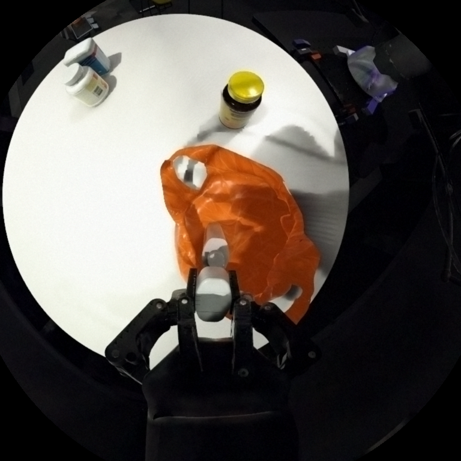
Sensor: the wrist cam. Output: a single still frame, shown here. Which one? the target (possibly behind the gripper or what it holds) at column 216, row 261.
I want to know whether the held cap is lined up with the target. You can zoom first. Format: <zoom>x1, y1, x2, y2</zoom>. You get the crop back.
<zoom>170, 220, 270, 320</zoom>
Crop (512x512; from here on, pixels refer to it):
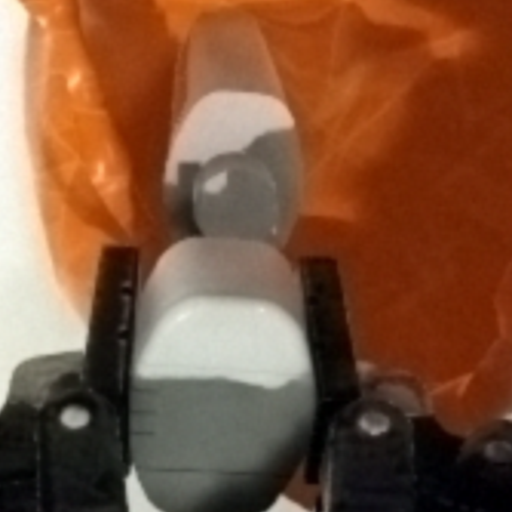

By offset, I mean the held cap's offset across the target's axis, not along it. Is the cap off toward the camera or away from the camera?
away from the camera

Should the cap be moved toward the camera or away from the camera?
toward the camera

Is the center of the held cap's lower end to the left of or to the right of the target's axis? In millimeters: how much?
6.1 mm left

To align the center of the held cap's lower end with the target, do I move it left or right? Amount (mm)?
6.1 mm right
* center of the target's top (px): (236, 210)
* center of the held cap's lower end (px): (216, 351)
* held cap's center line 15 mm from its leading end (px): (218, 401)
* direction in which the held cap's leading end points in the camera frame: [-0.12, -0.26, 0.96]
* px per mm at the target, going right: 4.7
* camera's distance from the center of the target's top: 19.5 cm
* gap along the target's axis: 39.5 mm
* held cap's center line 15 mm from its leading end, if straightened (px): (219, 399)
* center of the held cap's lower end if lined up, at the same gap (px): (247, 299)
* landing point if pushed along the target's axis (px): (211, 254)
